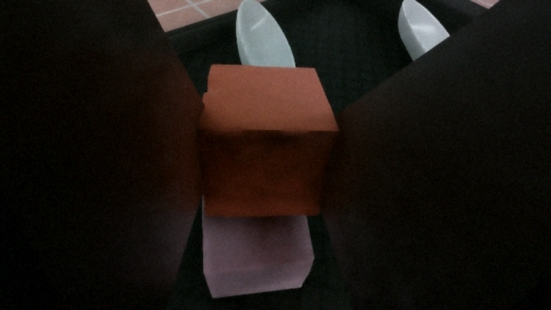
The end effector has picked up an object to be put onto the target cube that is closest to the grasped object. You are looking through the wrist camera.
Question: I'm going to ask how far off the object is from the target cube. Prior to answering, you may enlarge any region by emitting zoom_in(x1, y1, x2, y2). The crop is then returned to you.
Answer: zoom_in(110, 0, 420, 310)
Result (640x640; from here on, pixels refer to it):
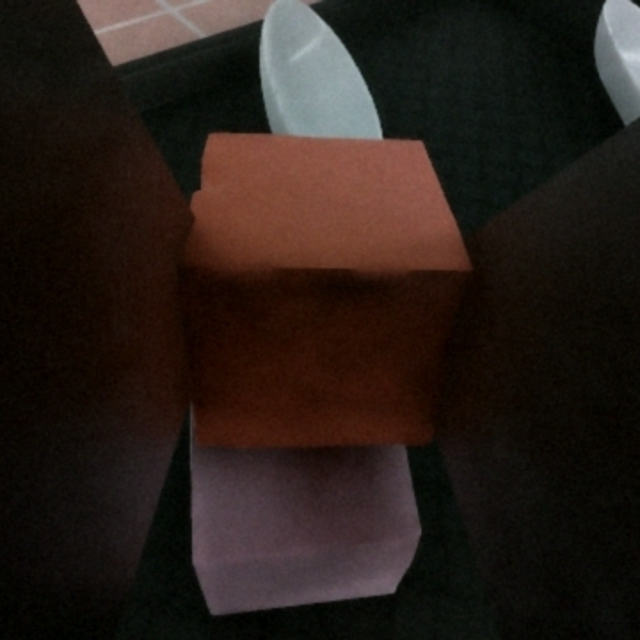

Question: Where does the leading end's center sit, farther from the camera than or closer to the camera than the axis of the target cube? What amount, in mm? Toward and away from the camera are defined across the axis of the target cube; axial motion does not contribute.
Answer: Farther, 12.6 mm

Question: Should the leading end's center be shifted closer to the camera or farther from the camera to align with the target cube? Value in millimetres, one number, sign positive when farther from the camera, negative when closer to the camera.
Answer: -12.6

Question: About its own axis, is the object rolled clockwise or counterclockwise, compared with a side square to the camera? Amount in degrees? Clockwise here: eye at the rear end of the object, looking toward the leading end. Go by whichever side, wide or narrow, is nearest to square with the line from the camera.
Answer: Counterclockwise, 4°

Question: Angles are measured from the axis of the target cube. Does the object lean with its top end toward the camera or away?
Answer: away

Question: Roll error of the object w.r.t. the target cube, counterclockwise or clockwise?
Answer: Clockwise

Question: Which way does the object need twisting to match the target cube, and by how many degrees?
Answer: Counterclockwise, 5°

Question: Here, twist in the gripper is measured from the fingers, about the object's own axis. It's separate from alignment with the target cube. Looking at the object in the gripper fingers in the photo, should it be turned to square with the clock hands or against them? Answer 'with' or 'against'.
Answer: with
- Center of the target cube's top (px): [298, 443]
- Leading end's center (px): [312, 360]
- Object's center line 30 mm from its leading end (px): [321, 198]
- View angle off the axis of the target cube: 25°
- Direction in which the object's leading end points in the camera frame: [-0.07, 0.77, 0.63]
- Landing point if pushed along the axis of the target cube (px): [311, 376]
